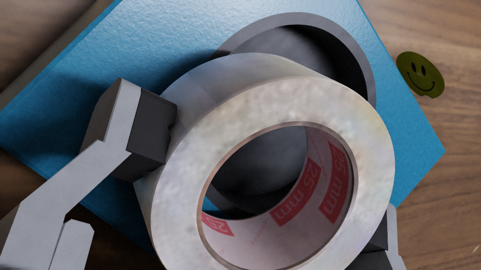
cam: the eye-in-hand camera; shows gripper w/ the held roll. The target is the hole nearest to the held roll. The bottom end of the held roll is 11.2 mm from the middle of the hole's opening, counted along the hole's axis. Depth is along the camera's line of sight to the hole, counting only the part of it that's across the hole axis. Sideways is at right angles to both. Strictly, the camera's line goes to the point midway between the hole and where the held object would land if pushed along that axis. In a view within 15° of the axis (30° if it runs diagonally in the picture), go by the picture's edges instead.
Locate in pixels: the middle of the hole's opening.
(288, 123)

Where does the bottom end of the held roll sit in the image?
(243, 156)

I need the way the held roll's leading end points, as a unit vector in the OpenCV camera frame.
[-0.34, -0.36, 0.87]

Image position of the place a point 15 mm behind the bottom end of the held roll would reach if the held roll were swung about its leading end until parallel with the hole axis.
(266, 174)

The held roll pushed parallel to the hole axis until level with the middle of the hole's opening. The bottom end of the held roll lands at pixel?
(227, 145)

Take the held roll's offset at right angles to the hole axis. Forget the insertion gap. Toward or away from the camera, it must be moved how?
Away from the camera

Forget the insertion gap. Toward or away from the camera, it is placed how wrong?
Too much toward the camera

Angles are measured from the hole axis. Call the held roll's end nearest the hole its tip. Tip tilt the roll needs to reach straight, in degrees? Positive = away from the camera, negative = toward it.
-2.4°

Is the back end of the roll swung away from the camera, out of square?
No

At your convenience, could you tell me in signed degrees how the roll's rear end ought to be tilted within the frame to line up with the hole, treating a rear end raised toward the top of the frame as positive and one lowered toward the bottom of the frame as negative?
+6.7°
